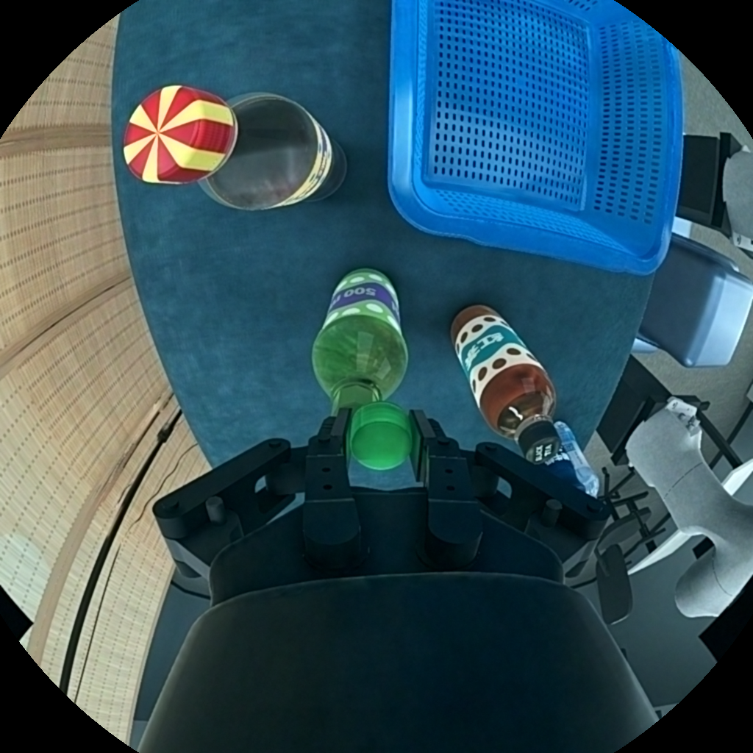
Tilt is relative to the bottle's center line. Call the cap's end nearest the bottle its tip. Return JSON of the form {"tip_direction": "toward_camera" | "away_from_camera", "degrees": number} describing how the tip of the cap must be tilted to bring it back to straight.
{"tip_direction": "toward_camera", "degrees": 12.0}

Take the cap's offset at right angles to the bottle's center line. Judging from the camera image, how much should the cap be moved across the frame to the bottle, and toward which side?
14.0 mm toward the left

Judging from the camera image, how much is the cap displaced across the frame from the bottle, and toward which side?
14.0 mm toward the right

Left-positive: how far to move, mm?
14.0 mm
